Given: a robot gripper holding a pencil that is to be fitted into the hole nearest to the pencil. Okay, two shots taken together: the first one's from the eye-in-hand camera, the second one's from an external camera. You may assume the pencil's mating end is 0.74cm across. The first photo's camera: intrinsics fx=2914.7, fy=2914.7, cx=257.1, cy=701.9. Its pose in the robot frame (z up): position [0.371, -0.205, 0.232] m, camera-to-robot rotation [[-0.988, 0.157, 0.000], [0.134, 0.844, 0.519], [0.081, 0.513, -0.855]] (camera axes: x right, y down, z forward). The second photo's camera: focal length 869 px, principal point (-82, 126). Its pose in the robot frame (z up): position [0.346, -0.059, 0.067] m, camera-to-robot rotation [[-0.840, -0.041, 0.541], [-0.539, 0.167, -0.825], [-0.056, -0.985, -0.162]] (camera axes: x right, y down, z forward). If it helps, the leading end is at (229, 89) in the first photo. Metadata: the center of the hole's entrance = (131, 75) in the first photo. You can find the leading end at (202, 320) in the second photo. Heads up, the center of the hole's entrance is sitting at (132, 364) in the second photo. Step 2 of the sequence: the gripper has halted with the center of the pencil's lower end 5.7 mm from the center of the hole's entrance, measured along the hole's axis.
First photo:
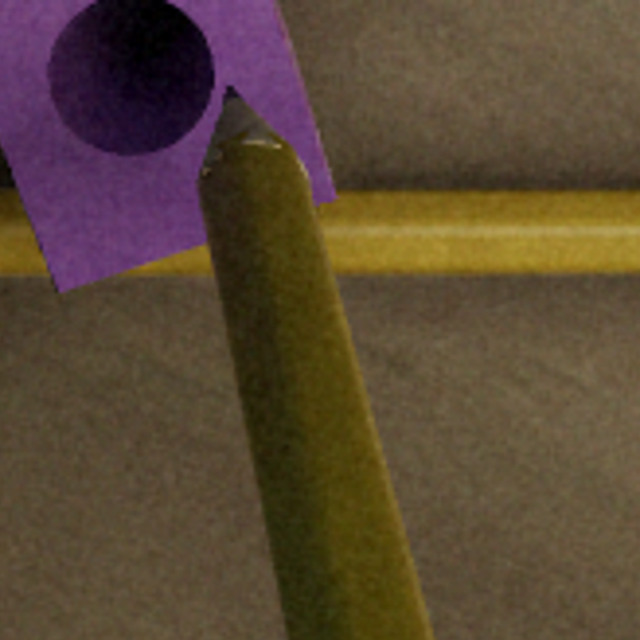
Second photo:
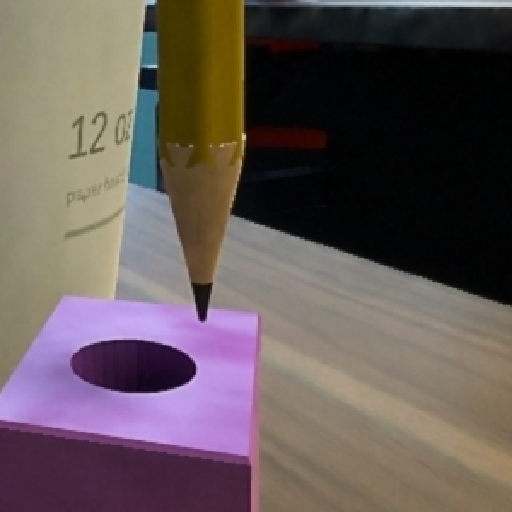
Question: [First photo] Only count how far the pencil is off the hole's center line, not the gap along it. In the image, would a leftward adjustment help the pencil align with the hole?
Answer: Yes
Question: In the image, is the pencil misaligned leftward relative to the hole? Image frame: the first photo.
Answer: No
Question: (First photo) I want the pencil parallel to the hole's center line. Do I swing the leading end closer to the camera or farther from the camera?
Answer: Farther
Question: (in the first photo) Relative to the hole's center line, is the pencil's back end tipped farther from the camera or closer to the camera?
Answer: Farther
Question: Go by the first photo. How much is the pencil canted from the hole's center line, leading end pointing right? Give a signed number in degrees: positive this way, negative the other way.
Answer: -1
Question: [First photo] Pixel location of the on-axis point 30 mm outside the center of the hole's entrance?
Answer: (152, 232)
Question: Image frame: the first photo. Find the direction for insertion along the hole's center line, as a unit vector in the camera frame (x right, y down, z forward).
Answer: [-0.08, -0.51, 0.85]
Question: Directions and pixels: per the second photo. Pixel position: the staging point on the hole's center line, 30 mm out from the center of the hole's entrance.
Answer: (127, 56)
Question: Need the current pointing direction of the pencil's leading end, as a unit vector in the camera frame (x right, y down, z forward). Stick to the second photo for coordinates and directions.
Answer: [0.08, 0.97, 0.22]
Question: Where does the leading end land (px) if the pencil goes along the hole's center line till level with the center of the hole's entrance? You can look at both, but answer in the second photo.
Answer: (202, 378)
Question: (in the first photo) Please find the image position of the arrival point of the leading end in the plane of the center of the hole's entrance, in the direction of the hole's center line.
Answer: (224, 62)
